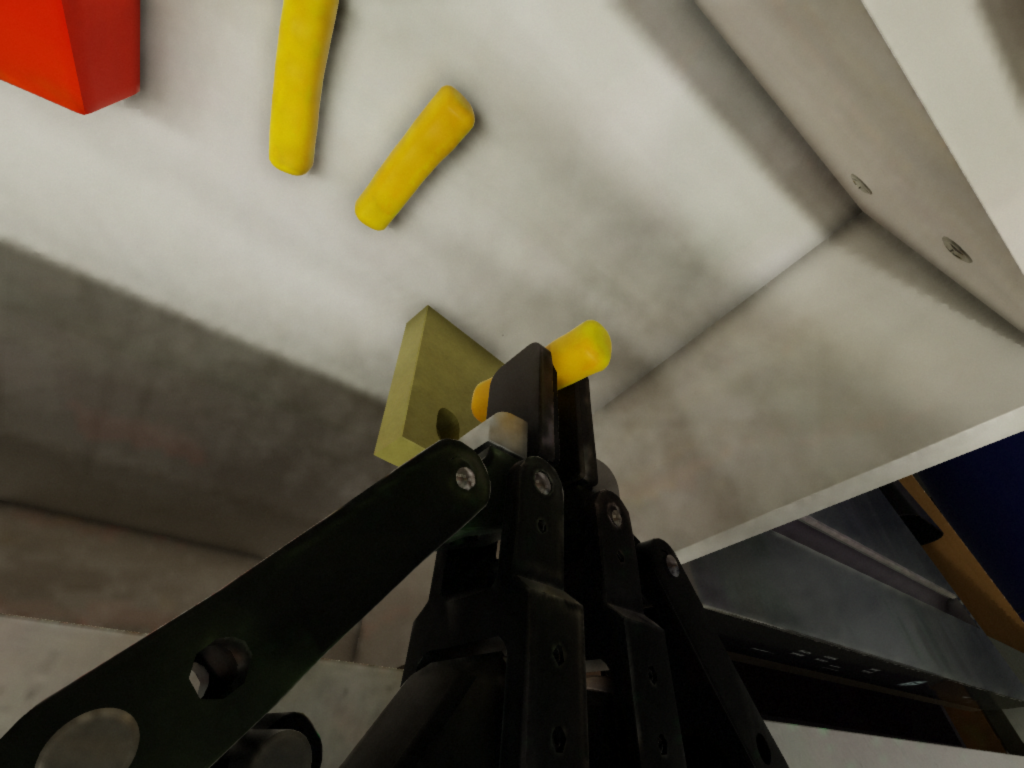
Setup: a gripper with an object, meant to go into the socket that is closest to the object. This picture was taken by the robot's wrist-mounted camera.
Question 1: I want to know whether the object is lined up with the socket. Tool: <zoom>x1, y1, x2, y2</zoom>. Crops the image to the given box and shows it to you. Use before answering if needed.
<zoom>410, 280, 660, 530</zoom>
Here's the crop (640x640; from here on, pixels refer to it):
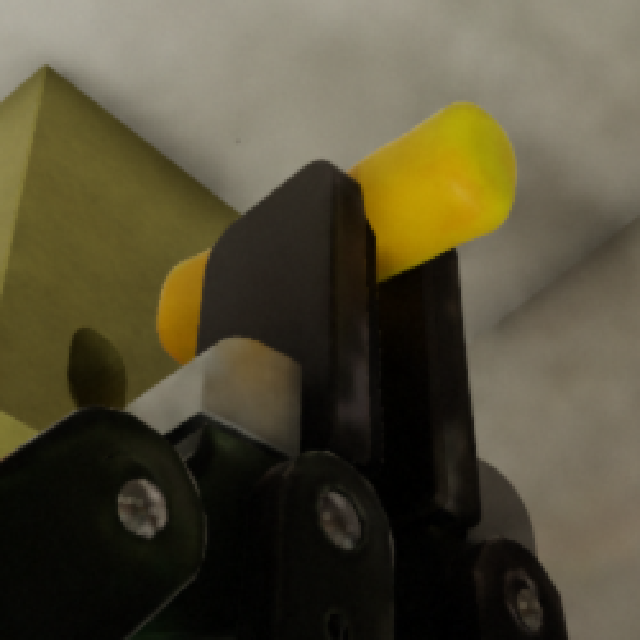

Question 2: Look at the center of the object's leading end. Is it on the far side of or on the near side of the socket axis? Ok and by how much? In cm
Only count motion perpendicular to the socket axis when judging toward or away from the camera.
Near side, 0.95 cm

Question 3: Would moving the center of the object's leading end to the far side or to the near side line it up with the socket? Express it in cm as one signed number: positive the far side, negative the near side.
0.95

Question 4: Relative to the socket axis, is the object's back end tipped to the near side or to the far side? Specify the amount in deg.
Near side, 13°

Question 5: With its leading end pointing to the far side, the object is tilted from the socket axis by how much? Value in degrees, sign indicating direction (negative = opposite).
13

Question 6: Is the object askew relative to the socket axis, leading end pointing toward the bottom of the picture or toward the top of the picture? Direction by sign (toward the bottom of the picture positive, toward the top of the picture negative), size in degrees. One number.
-3
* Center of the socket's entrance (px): (97, 378)
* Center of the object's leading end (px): (177, 322)
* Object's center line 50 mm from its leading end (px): (472, 167)
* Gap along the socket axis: 2.39 cm
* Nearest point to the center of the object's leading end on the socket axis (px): (211, 306)
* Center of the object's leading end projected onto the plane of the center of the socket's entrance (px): (59, 397)
